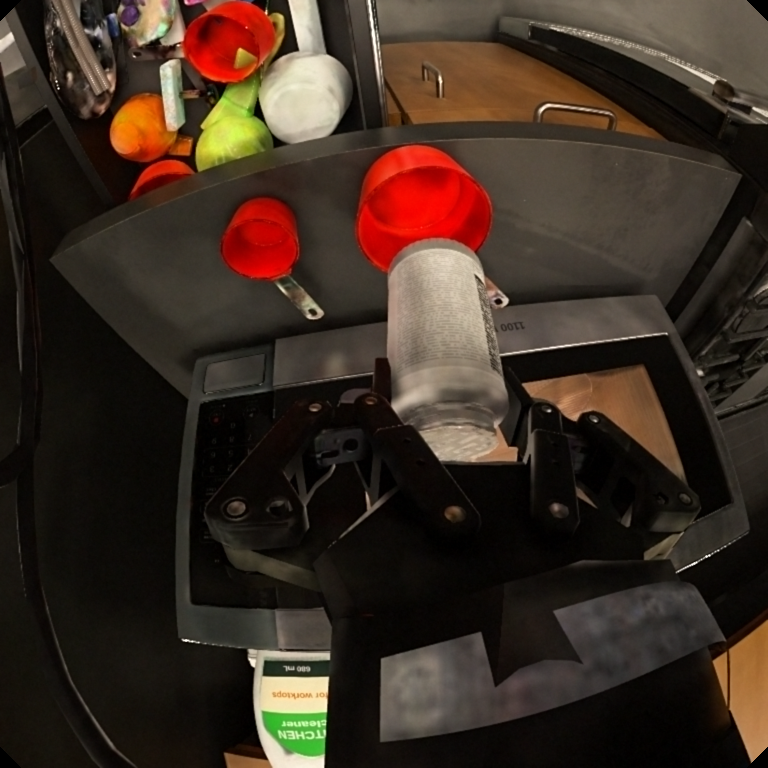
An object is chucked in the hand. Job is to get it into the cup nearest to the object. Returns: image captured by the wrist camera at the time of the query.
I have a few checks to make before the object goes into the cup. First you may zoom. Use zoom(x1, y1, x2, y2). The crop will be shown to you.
zoom(190, 90, 650, 550)
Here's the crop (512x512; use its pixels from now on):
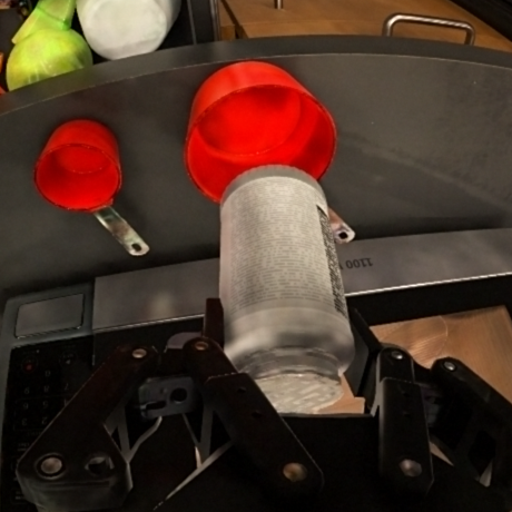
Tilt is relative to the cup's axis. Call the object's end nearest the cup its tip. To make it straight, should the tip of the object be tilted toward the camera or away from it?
The tip should be tilted 4° toward the camera.
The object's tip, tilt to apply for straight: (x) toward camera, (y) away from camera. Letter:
x
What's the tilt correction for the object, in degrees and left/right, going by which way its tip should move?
7° left
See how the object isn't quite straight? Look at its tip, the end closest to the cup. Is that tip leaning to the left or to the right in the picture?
Right
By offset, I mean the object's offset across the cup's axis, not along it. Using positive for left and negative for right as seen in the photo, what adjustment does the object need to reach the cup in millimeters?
-2.8 mm
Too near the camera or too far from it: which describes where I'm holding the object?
Too near the camera.
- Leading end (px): (272, 202)
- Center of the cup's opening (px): (262, 153)
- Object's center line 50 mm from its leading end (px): (280, 281)
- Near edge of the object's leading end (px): (260, 164)
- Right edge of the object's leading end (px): (322, 193)
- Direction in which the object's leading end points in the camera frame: [0.02, -0.86, 0.51]
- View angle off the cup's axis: 38 deg
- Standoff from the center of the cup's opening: 48.2 mm
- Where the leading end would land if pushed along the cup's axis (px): (255, 148)
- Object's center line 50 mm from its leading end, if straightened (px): (295, 282)
